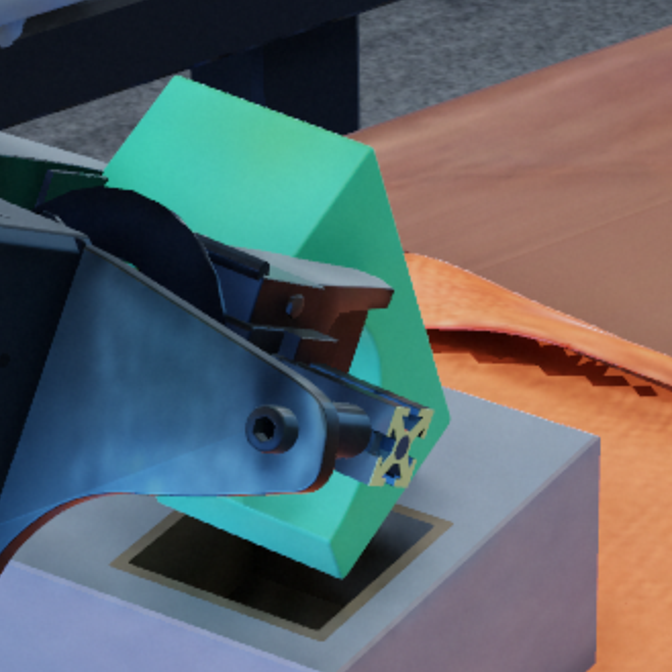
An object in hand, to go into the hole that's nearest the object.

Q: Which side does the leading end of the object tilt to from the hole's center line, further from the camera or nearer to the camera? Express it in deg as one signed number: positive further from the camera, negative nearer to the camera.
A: 22
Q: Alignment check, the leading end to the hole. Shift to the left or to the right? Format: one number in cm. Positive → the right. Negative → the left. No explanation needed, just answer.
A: -0.34
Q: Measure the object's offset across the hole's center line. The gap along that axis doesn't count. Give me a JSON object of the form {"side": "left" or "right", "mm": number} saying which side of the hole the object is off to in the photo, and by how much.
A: {"side": "right", "mm": 3.4}
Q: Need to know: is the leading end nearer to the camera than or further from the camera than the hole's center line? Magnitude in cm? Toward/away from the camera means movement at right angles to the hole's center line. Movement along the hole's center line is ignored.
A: further, 0.48 cm
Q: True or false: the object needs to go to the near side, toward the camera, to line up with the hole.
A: True
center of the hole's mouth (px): (282, 544)
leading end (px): (305, 462)
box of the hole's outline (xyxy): [126, 462, 435, 631]
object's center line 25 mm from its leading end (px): (268, 355)
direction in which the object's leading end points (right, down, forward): [0.18, 0.57, 0.80]
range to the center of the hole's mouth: 57.8 cm
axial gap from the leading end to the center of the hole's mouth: 1.00 cm
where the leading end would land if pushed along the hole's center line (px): (306, 524)
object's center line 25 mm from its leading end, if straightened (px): (301, 304)
